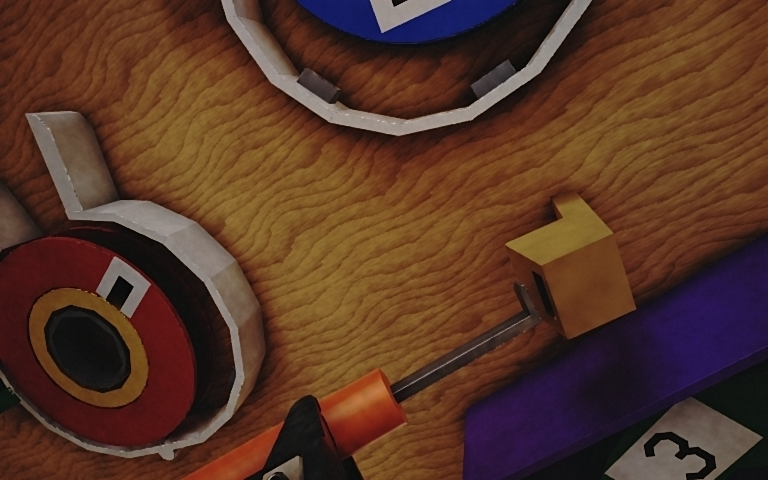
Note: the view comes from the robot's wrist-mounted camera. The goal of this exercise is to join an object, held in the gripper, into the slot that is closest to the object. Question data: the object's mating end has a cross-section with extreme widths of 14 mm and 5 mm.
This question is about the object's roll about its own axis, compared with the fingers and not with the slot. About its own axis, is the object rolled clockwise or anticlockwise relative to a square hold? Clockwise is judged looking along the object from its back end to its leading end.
Anticlockwise
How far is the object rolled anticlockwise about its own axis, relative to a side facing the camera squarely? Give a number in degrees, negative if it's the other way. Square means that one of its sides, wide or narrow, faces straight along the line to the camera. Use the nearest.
-30
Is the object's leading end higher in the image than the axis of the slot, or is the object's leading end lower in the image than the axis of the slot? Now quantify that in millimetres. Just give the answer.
0.3 mm higher
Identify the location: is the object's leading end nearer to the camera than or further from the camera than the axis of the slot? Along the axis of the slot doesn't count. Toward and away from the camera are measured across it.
Nearer
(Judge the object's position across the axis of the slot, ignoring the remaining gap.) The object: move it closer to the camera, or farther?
Farther
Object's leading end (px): (530, 300)
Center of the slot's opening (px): (544, 295)
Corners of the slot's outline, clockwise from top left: (531, 270), (541, 276), (556, 320), (546, 313)
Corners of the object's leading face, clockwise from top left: (517, 278), (525, 283), (542, 322), (534, 316)
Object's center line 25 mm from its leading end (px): (458, 341)
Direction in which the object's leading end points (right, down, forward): [0.87, -0.48, 0.04]
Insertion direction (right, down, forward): [0.91, -0.40, 0.02]
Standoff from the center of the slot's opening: 5.0 mm
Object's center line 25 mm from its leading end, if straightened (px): (455, 334)
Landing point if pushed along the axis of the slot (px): (545, 293)
